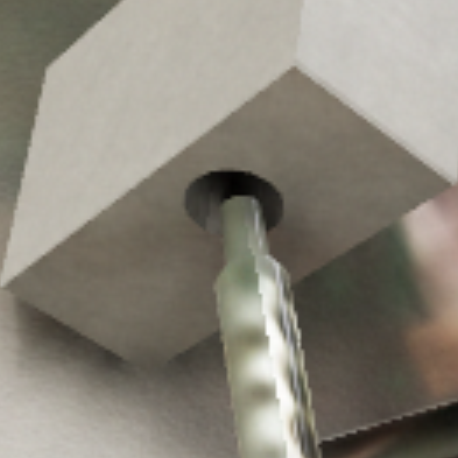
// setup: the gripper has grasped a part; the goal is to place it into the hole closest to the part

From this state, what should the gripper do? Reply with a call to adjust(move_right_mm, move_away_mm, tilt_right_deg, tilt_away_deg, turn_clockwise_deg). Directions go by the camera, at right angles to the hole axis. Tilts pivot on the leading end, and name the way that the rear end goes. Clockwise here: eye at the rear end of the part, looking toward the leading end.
adjust(-1.0, 0.0, -13, 3, 0)
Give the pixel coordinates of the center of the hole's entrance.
[233, 204]
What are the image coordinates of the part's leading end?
[239, 210]
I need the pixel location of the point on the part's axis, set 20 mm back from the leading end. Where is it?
[257, 322]
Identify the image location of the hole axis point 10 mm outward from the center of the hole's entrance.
[225, 261]
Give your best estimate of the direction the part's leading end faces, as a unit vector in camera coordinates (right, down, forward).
[-0.09, -0.87, 0.48]
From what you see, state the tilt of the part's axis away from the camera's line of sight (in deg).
48
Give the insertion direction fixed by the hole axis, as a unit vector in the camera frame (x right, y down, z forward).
[0.14, -0.88, 0.45]
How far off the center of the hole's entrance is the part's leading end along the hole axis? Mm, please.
0.9 mm
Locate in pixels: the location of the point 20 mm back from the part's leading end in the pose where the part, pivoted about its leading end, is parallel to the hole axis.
[223, 325]
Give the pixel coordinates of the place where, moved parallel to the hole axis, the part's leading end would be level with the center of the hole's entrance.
[240, 205]
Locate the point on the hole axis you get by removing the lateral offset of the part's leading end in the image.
[233, 209]
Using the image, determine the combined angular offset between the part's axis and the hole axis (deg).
13
